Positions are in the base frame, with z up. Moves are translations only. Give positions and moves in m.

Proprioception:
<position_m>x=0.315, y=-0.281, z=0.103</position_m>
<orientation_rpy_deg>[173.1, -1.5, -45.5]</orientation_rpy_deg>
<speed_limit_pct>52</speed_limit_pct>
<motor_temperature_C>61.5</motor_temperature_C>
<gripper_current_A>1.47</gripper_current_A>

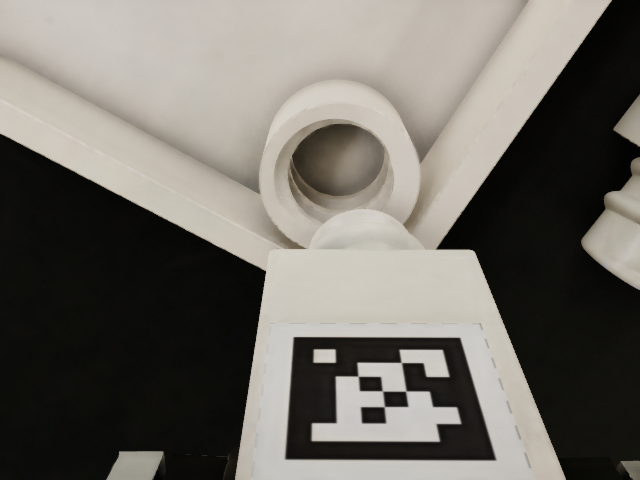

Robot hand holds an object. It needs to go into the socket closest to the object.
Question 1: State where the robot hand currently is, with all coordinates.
x=0.315, y=-0.281, z=0.103
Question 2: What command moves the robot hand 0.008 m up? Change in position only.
x=0.000, y=0.000, z=0.008
